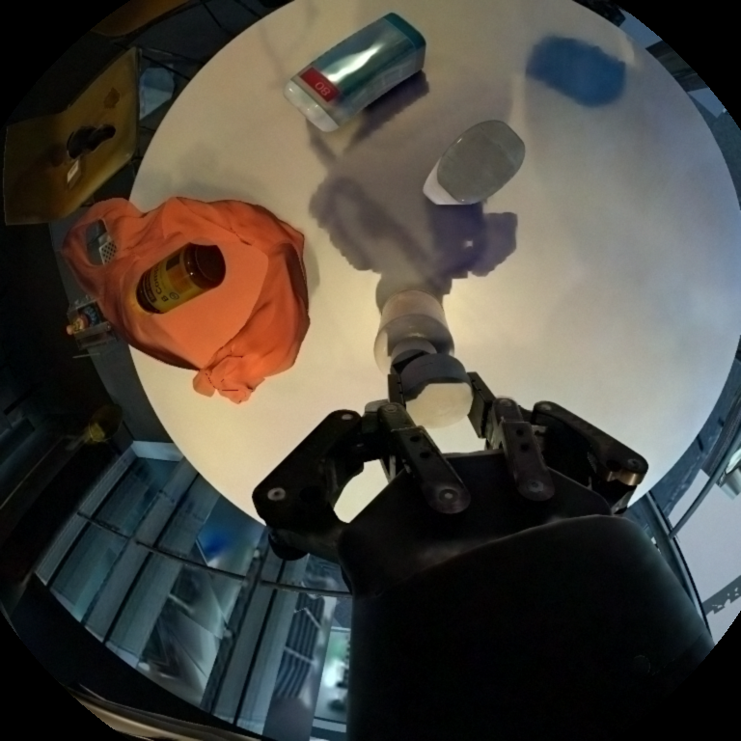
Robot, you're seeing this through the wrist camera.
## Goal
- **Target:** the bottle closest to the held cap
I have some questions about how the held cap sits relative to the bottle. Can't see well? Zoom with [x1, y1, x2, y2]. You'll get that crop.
[340, 270, 510, 440]
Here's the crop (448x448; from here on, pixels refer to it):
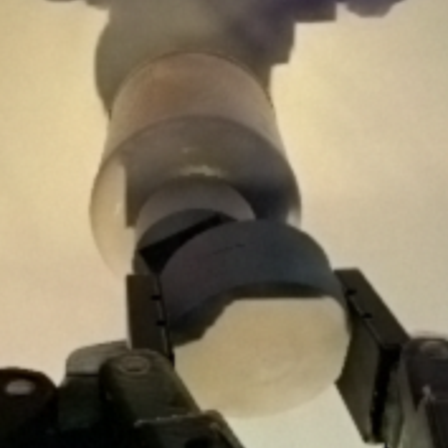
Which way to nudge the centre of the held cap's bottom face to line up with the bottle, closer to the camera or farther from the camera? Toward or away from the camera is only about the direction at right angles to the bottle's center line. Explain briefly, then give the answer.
Leading end at (245, 291), bottle at (197, 267)
Gap along the axis ≈ 19.0 mm
Pushed straight on, it lands at (240, 247)
Its miss has a component of 16.6 px closer to the camera
Scale that way ≈ 3.69 px/mm
Offset = 16.6 / 3.69 = 4.5 mm
Answer: farther
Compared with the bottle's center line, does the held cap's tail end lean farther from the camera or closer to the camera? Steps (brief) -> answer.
If it were straight, the held cap would be seen about 33° from end-on
It's seen about 43° from end-on
Its tail end leans 43 - 33 = 10° farther from the camera, so its leading end points closer to the camera
Answer: farther
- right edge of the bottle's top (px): (263, 262)
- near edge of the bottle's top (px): (191, 208)
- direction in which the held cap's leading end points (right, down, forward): [0.01, -0.64, 0.77]
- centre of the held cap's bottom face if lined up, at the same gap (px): (198, 312)
